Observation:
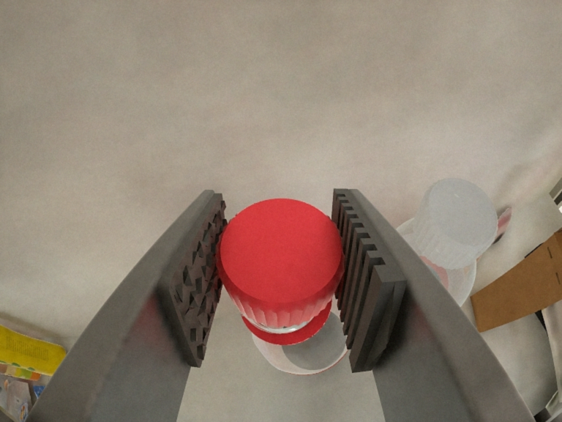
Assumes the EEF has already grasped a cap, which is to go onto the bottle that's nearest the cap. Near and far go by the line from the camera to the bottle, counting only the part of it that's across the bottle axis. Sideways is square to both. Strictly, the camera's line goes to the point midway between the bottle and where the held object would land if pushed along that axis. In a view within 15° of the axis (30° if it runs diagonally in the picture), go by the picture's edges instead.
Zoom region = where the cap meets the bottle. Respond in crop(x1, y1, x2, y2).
crop(210, 200, 390, 380)
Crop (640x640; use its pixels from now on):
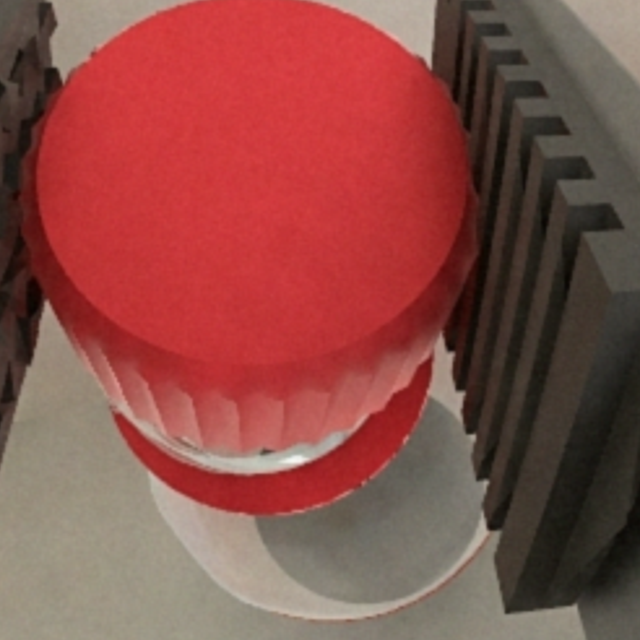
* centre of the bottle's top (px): x=233, y=304
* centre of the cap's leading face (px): x=253, y=266
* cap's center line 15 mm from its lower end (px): x=251, y=167
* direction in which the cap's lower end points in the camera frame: [0.01, 0.63, 0.78]
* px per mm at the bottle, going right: 12.4
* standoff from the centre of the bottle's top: 4 mm
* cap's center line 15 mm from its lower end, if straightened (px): x=210, y=187
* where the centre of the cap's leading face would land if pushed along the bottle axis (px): x=261, y=280

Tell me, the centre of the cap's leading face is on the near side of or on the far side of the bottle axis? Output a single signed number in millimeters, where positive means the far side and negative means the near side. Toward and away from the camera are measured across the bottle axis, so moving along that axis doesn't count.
+1

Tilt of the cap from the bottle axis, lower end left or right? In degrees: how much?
left, 11°

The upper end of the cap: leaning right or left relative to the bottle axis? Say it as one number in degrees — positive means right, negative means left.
+11

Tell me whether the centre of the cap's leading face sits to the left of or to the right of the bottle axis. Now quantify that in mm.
right, 3 mm

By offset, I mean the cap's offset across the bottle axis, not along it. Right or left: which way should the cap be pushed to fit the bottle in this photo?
It should be pushed to the left.
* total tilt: 11°
